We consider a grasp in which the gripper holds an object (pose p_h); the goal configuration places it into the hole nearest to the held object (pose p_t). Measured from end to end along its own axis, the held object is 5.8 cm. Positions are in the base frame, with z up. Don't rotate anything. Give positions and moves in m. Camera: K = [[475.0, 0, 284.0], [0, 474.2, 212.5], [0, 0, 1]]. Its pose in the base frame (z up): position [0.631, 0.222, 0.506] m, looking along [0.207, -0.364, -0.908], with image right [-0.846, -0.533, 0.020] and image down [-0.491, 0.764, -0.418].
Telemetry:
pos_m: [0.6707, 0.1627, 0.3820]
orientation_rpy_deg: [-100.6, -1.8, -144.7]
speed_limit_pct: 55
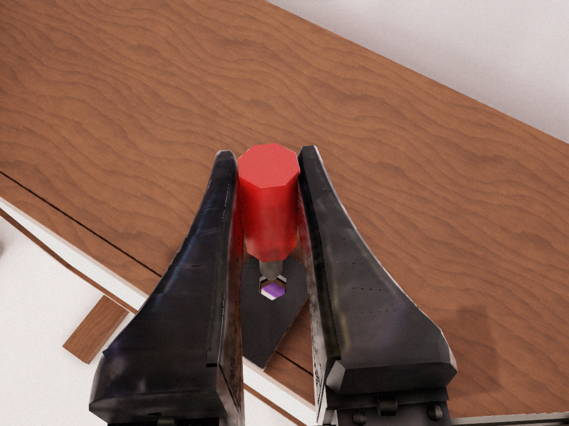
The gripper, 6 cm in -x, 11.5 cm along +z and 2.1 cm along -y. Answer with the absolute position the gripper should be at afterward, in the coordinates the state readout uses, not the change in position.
[0.6107, 0.1417, 0.4970]
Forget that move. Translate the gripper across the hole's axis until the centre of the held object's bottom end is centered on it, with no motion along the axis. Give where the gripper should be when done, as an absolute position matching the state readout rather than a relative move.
[0.6686, 0.1650, 0.3820]
